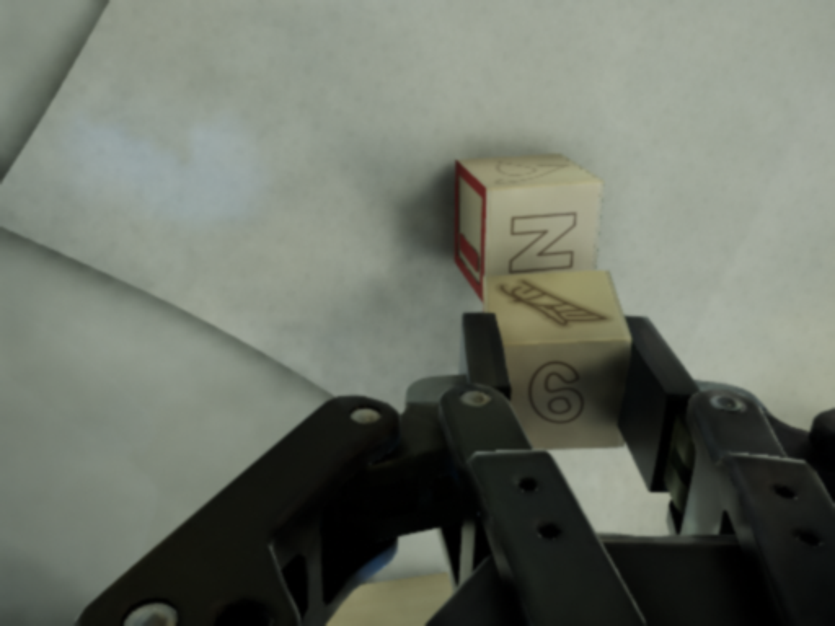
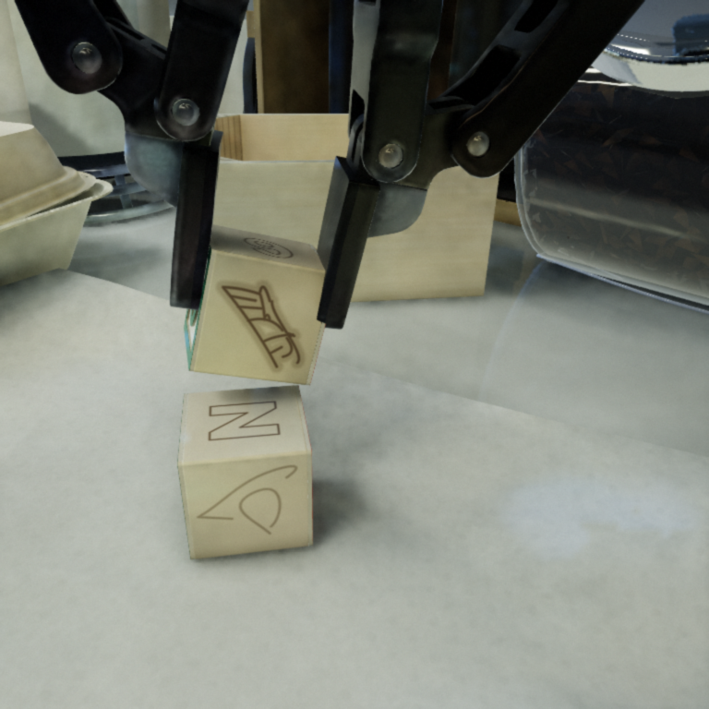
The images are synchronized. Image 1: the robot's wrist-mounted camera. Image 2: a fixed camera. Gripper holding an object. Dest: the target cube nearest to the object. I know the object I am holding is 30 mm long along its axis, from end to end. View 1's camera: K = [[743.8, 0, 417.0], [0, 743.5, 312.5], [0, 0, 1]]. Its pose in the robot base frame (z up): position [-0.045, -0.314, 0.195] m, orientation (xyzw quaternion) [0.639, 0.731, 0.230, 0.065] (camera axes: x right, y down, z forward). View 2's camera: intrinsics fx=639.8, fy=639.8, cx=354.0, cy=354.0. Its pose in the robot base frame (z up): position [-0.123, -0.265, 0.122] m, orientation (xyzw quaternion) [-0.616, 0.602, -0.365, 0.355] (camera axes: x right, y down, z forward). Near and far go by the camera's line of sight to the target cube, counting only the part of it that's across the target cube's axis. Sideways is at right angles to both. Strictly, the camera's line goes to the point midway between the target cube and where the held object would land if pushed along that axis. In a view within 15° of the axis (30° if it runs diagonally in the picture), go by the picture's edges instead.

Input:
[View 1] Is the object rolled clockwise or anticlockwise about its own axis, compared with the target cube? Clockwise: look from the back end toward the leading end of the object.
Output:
anticlockwise
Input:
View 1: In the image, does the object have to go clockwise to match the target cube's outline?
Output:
Yes.
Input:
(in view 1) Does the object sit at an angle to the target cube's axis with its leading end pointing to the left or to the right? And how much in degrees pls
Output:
15.3° right
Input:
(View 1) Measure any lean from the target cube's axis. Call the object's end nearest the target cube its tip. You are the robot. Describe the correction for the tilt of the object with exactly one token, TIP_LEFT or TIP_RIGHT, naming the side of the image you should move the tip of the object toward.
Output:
TIP_LEFT
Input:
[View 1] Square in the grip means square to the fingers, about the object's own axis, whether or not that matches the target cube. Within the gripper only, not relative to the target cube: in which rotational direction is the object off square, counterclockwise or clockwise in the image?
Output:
Counterclockwise
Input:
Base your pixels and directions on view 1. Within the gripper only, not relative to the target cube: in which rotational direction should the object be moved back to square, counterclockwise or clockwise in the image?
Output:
Clockwise
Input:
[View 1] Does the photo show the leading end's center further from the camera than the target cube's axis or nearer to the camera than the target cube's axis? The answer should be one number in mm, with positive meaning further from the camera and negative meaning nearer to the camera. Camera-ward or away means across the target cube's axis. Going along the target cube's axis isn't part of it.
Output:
13.3
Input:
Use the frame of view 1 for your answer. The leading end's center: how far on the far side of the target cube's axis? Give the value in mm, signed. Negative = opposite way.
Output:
13.3
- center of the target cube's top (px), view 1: (542, 243)
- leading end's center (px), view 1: (544, 324)
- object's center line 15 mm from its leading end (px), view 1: (550, 359)
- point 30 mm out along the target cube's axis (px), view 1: (592, 291)
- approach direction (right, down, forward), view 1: [-0.20, -0.42, 0.89]
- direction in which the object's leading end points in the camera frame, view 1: [0.05, -0.53, 0.85]
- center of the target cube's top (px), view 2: (243, 419)
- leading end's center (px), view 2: (243, 355)
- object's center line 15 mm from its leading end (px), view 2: (255, 301)
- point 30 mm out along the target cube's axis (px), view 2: (235, 306)
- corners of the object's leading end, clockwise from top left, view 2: (183, 327), (287, 342), (309, 386), (188, 372)
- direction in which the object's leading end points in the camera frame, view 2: [-0.25, 0.91, 0.33]
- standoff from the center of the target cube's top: 7.5 mm
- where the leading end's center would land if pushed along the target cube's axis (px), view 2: (245, 380)
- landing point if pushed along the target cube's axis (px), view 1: (534, 311)
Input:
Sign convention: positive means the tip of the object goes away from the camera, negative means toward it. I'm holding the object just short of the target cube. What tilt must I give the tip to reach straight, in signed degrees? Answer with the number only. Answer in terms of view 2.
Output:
6.5
